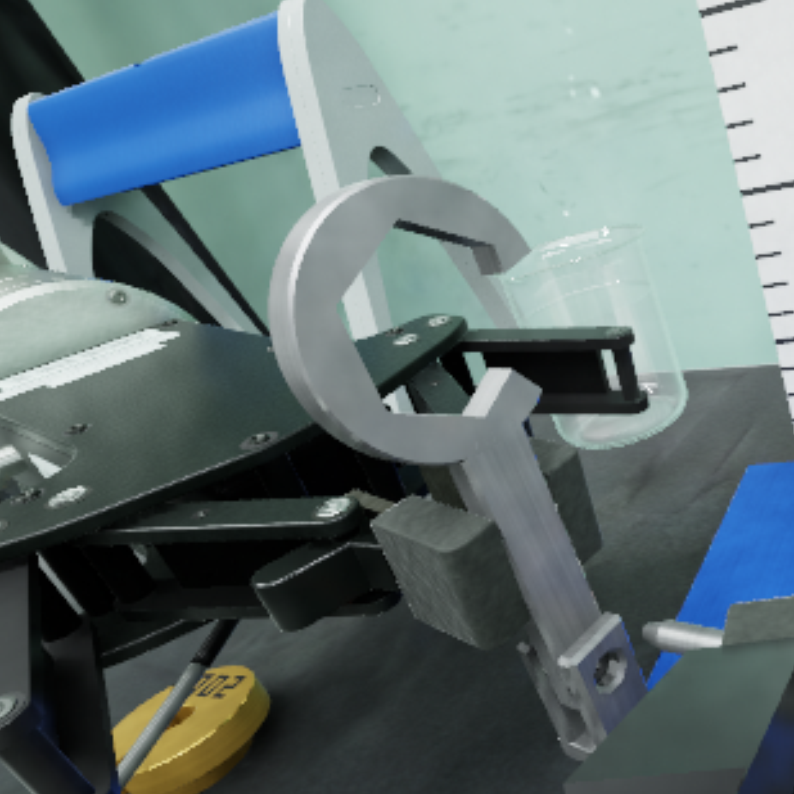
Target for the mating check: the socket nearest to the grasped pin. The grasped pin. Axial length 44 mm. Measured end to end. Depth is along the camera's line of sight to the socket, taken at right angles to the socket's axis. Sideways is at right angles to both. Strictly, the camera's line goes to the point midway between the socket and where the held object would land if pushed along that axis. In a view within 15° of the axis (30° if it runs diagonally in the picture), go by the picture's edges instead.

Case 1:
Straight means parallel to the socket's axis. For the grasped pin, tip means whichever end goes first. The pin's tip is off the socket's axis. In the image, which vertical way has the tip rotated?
Down
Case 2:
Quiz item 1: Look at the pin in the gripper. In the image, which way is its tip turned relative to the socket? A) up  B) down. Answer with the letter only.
B
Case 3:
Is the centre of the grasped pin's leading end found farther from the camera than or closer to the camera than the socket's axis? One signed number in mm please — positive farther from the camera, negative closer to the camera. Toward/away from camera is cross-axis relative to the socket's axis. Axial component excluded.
2.8
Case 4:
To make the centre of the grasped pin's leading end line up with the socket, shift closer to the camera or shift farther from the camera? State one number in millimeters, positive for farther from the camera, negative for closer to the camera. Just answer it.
-2.8
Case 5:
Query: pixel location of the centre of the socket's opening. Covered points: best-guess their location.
(610, 670)
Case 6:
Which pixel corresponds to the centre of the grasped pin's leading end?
(646, 631)
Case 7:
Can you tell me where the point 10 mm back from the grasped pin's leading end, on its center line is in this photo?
(695, 641)
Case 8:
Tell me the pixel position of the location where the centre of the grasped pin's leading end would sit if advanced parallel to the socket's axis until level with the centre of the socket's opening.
(637, 628)
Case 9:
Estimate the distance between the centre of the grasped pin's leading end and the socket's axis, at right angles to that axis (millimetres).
7.9
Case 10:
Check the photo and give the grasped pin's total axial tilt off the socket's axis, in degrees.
4.1
